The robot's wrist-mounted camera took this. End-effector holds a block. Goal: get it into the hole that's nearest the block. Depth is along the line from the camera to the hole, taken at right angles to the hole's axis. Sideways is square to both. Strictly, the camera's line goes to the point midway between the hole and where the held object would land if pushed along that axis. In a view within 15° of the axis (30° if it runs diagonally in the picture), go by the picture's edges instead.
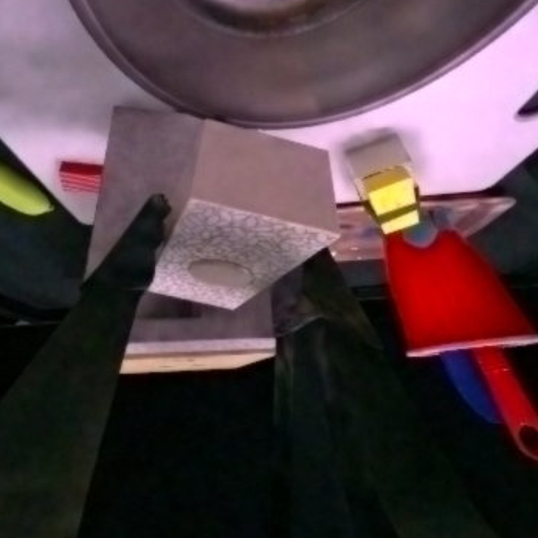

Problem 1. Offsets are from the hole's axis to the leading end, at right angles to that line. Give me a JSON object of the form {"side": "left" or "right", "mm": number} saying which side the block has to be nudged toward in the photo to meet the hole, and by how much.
{"side": "left", "mm": 10}

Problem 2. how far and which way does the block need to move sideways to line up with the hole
10 mm left

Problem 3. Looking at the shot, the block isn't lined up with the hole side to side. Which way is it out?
Right

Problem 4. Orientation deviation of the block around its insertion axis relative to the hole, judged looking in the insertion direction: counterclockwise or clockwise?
clockwise

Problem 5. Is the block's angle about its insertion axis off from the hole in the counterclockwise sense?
No.

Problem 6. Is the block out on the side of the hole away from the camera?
Yes

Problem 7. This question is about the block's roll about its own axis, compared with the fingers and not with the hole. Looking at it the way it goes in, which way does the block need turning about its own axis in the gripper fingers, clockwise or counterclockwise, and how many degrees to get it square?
3° counterclockwise

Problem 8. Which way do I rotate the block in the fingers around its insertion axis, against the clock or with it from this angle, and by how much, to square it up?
Against the clock, 3°

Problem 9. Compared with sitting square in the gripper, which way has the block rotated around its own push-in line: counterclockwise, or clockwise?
It has rotated clockwise, by 3 degrees.
